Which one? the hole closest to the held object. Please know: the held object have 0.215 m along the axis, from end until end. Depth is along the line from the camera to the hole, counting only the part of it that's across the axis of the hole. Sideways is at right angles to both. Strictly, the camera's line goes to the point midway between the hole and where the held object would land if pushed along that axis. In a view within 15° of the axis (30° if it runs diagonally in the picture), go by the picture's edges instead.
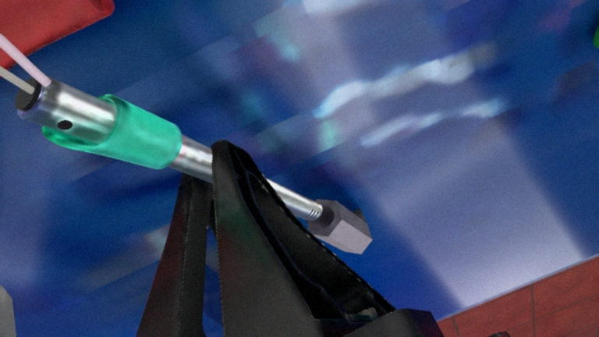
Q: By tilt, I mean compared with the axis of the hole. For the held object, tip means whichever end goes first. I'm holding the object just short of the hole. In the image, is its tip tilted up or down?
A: Up
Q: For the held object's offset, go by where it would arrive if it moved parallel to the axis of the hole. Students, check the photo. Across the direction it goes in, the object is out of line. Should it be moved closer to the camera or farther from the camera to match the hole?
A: Closer
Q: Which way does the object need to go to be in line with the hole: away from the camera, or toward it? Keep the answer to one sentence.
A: It needs to go toward the camera.
